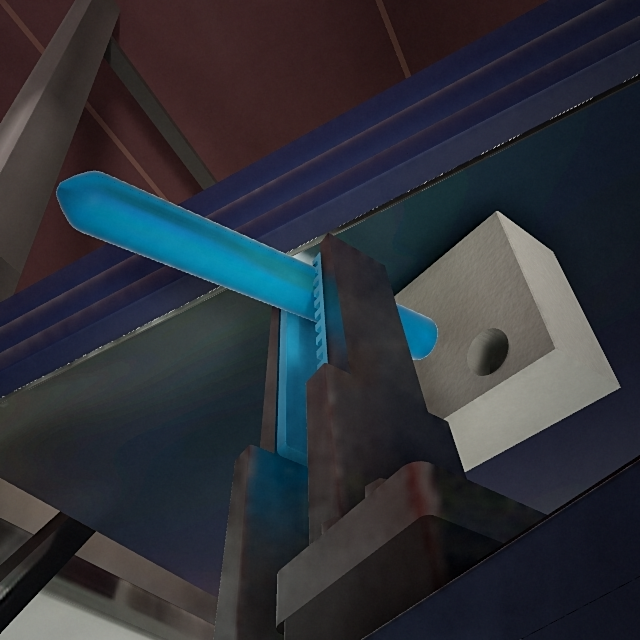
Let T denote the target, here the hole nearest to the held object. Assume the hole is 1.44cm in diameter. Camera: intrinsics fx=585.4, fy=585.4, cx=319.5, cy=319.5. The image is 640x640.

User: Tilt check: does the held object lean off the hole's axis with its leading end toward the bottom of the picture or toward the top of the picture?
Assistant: up
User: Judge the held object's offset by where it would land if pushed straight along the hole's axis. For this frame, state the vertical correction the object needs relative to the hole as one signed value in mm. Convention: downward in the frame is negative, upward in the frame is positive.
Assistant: +5 mm
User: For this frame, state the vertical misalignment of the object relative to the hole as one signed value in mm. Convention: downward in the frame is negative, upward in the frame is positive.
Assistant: -5 mm
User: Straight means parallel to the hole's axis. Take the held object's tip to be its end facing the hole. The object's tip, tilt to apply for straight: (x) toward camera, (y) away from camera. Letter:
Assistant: x
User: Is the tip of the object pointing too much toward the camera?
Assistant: No
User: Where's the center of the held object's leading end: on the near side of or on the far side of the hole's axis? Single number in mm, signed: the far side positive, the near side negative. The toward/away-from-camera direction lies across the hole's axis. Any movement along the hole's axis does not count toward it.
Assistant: 2
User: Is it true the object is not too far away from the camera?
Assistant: No
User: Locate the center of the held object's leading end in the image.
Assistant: [421, 338]
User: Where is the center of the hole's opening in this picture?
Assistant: [487, 351]
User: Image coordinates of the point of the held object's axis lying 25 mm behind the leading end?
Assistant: [350, 309]
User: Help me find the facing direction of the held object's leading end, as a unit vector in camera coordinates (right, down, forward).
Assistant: [0.79, 0.31, 0.53]
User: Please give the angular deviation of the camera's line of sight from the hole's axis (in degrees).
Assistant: 44.7
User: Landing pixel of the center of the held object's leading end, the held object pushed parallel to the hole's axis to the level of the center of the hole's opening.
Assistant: [473, 365]
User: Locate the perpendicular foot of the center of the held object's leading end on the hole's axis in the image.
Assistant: [436, 324]
